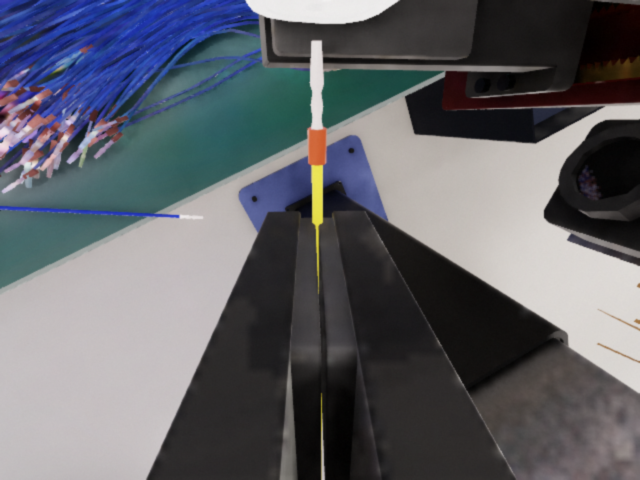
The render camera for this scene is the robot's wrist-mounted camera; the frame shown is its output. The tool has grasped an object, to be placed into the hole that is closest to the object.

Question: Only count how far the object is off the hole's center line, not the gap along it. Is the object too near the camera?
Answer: No
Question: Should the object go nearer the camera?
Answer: Yes
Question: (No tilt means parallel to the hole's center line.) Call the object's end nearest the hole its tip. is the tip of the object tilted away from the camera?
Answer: no
